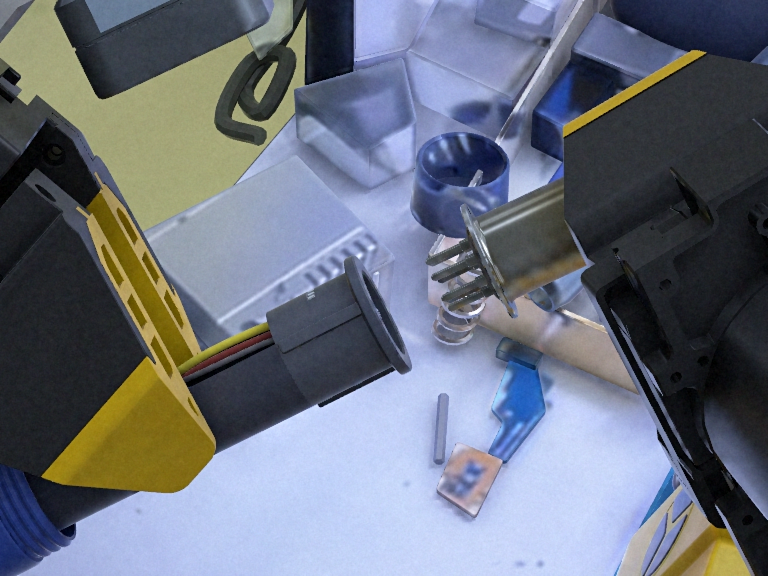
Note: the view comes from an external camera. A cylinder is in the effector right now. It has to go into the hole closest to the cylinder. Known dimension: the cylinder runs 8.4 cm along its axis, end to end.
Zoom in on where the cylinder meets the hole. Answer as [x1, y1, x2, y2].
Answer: [330, 140, 620, 430]
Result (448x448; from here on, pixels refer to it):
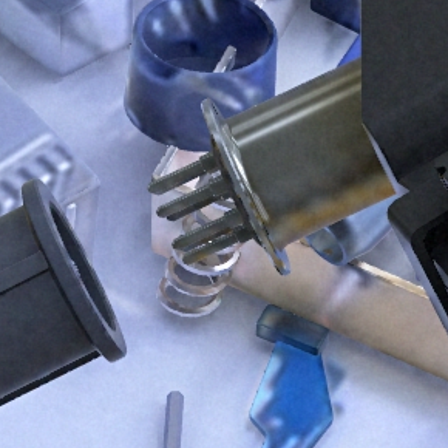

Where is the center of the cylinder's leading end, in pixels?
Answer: [165, 224]

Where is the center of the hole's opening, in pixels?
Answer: [81, 266]

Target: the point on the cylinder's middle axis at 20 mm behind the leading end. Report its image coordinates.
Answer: [287, 167]

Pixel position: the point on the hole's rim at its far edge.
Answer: [87, 263]

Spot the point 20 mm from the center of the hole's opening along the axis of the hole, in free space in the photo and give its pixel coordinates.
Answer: [201, 206]

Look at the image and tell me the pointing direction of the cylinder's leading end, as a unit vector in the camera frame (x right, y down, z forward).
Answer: [-0.90, 0.42, 0.11]

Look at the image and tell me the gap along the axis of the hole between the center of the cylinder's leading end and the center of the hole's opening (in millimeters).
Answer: 14.1 mm

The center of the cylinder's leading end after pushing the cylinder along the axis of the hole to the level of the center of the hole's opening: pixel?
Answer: [82, 266]

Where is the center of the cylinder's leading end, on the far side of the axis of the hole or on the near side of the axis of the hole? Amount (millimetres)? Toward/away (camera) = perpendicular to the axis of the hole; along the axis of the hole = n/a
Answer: Hard to tell from this view: somewhere between 6.0 mm to the near side and 5.0 mm to the far side. A closer look or another angle would help.

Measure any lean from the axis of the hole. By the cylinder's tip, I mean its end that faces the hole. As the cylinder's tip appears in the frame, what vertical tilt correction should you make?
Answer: Tip tilted down

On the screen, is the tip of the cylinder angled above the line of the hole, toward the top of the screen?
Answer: Yes
